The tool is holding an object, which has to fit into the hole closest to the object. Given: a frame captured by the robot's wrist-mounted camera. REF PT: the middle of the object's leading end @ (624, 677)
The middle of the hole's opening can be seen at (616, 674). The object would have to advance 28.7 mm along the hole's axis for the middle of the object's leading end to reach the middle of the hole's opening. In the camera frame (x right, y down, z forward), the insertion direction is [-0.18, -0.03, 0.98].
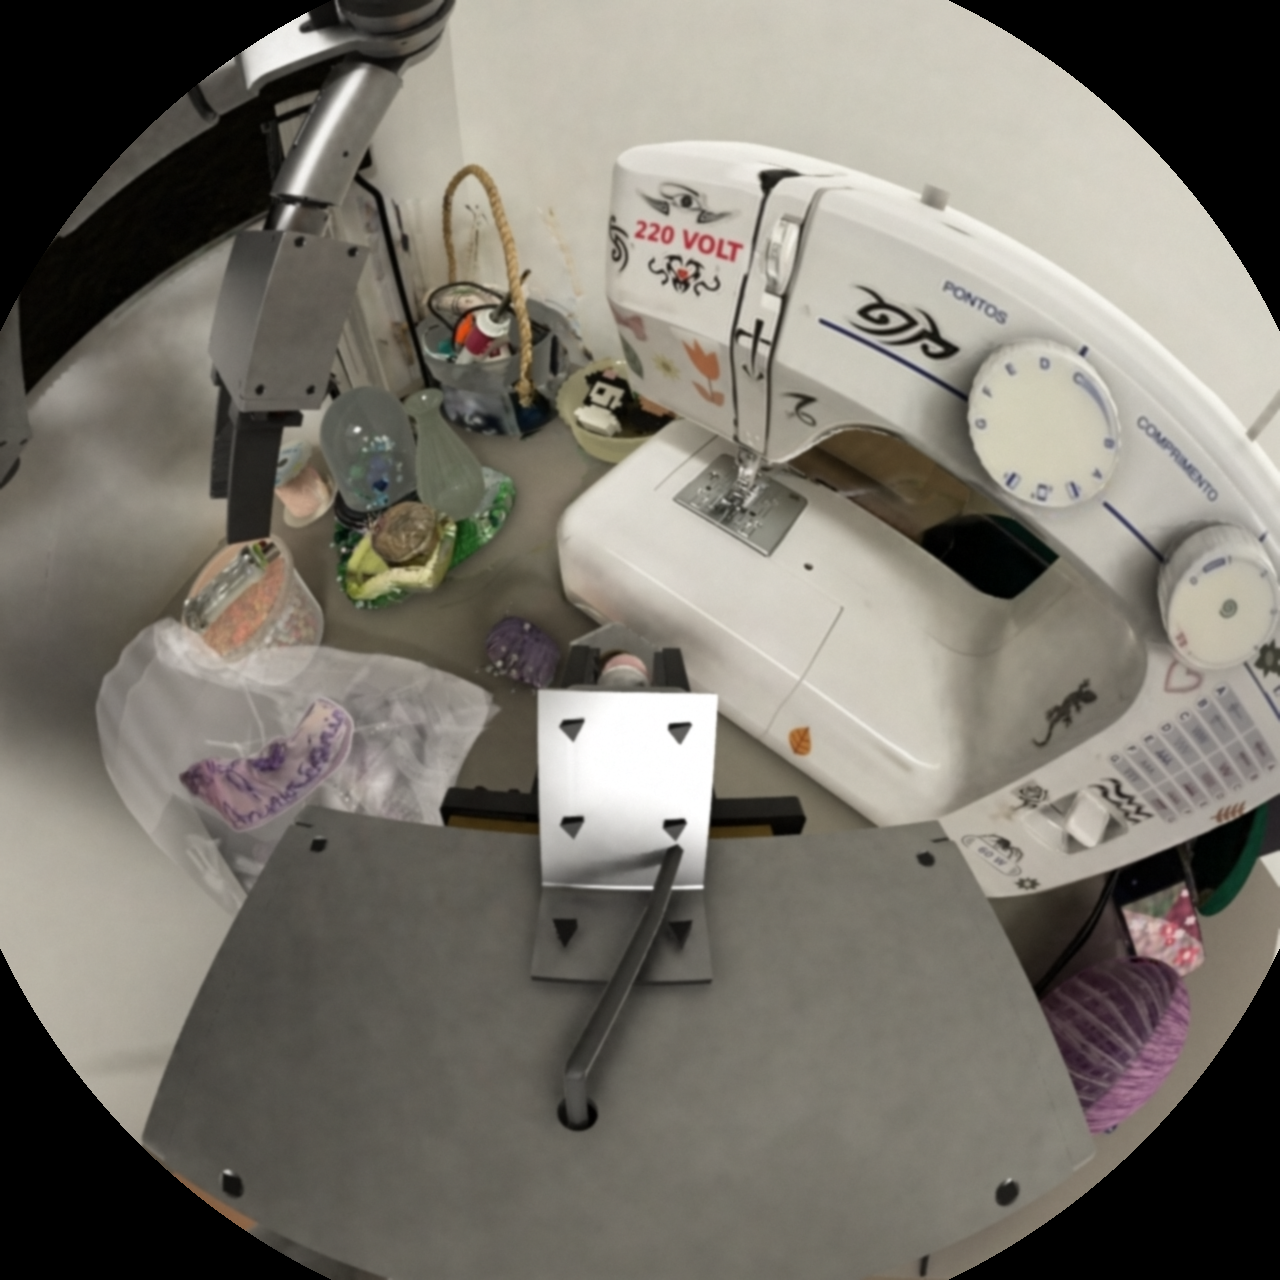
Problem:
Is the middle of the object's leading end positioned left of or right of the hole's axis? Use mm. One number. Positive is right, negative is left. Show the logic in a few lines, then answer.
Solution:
Leading end at (624, 677), hole at (616, 674)
Gap along the axis ≈ 28.7 mm
Pushed straight in, it lands at (616, 671)
Its miss has a component of 0.2 px right
Scale that way ≈ 1.93 px/mm
Offset = 0.2 / 1.93 = 0.1 mm
=> 0.1
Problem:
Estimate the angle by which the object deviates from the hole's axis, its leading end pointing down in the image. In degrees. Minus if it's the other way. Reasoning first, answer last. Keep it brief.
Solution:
Leading end at (624, 677)
20 mm back along its center line: (624, 682)
If it were straight, that would be at (631, 682)
The difference has a component of 0.3 px down in the image
At about 2.39 px/mm, that's 0.3 / 2.39 = 0.1 mm
Its rear end leans asin(0.1 / 20) = 0° that way
=> 0
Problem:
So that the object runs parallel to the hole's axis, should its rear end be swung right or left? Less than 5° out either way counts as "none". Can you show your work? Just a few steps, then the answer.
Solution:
Leading end at (624, 677)
20 mm back along its center line: (624, 682)
If it were straight, that would be at (631, 682)
The difference has a component of 6.9 px left
At about 2.38 px/mm, that's 6.9 / 2.38 = 2.9 mm
Its rear end leans asin(2.9 / 20) = 8° that way, so its leading end points right
=> Right
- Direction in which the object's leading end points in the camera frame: [-0.03, -0.04, 1.00]
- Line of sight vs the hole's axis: 9°
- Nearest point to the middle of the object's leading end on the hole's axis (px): (624, 680)
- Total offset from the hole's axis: 1.5 mm
